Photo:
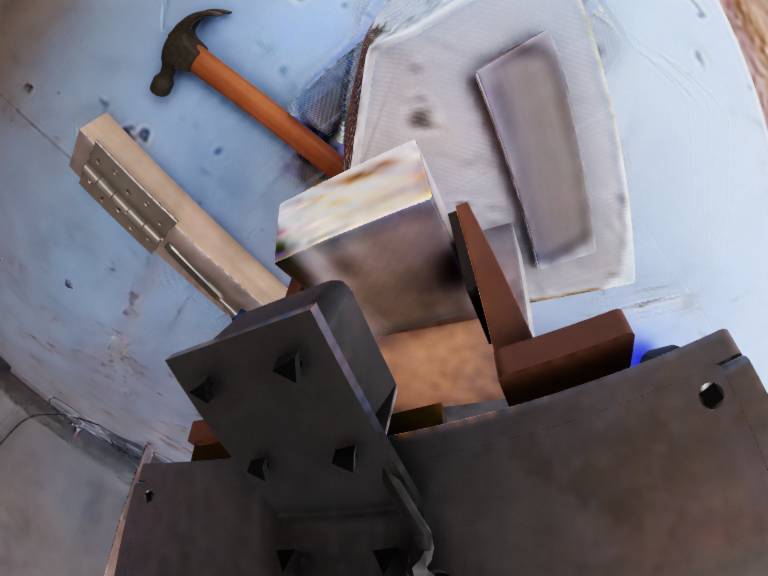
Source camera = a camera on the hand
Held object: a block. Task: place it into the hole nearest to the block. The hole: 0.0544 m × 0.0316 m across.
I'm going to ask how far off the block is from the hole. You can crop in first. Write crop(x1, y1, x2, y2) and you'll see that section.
crop(270, 70, 580, 380)
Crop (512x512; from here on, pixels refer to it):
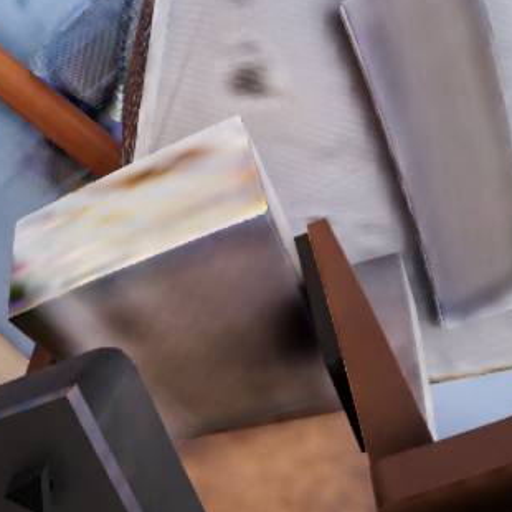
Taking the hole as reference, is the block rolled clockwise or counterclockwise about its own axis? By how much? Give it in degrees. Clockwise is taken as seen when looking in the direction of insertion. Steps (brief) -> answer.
Across its leading end, its midline runs from (160, 408) to (335, 351)
Matched to the hole, that would run from (159, 396) to (338, 364)
So it's rolled about 9° counterclockwise
Final answer: 9° counterclockwise
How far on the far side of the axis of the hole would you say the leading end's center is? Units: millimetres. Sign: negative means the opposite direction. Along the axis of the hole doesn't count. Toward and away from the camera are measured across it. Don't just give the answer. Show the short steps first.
Leading end at (245, 381), hole at (258, 384)
Gap along the axis ≈ 4.5 mm
Pushed straight in, it lands at (251, 392)
Its miss has a component of 4.3 px toward the camera
Scale that way ≈ 2.45 px/mm
Offset = 4.3 / 2.45 = 1.8 mm
Final answer: -1.8
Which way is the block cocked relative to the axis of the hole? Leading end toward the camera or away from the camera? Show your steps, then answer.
If it were straight, the block would be seen about 51° from end-on
It's seen about 33° from end-on
Its back end leans 51 - 33 = 18° toward the camera, so its leading end points away from the camera
Final answer: away
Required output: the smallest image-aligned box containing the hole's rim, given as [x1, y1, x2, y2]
[157, 321, 361, 447]
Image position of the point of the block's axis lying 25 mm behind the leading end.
(209, 331)
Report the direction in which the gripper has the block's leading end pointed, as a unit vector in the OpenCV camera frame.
[0.40, 0.47, 0.79]
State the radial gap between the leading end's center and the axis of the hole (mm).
3.2
